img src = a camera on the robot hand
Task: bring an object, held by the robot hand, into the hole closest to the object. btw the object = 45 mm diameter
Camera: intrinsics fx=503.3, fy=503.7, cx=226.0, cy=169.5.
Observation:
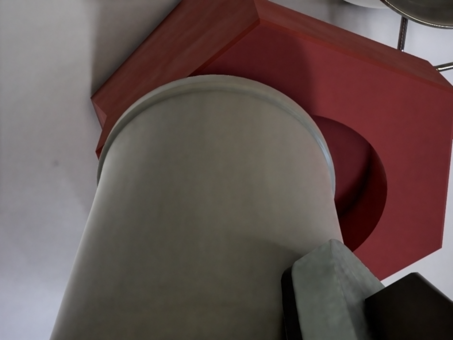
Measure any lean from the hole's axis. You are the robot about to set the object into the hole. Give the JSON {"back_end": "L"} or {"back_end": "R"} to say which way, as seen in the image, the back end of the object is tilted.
{"back_end": "L"}

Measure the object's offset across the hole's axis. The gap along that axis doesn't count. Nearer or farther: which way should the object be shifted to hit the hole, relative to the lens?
Farther

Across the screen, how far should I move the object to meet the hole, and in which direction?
13.6 mm to the right

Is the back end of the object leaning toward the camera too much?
Yes

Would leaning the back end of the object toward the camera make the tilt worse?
Yes

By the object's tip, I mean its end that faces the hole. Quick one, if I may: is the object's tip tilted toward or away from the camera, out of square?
Away
